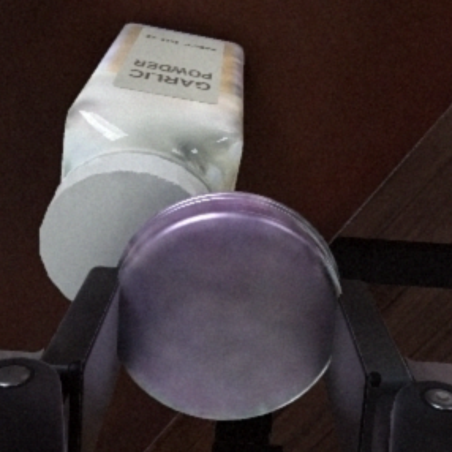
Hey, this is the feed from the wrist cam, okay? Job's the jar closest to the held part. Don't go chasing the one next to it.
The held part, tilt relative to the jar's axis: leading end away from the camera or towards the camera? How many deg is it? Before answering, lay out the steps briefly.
If it were straight, the held part would be seen about 37° from end-on
It's seen about 26° from end-on
Its tail end leans 37 - 26 = 11° towards the camera, so its leading end points away from the camera
Answer: away, 11°
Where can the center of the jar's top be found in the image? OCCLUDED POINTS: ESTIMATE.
[131, 251]
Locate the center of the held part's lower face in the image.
[227, 296]
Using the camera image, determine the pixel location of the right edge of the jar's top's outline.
[221, 264]
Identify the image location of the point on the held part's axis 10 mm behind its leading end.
[227, 321]
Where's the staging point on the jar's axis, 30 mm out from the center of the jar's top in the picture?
[103, 347]
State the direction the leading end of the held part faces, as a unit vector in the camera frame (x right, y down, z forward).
[-0.05, -0.26, 0.96]
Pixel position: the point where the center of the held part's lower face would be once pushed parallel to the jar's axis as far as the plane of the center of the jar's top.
[229, 257]
